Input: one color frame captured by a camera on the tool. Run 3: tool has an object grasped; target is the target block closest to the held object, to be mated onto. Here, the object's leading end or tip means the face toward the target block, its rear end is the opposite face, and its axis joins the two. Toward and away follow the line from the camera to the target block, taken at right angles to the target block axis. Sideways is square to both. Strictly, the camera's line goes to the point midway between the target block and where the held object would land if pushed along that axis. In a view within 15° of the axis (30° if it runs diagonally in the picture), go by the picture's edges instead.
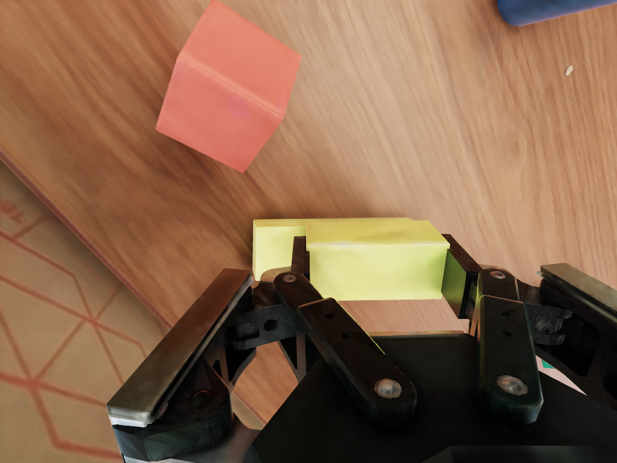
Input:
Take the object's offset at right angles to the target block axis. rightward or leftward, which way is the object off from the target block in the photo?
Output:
rightward

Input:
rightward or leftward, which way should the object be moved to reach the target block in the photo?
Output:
leftward

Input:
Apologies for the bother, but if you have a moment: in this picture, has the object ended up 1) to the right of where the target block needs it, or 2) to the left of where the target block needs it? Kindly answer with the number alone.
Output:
1

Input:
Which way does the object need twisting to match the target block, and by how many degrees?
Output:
Clockwise, 5°

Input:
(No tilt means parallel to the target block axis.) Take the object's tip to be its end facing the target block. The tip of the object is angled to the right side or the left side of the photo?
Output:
It is angled to the right side.

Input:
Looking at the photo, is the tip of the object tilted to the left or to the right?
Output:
To the right.

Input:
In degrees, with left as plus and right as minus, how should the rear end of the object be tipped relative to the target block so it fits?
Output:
-12°
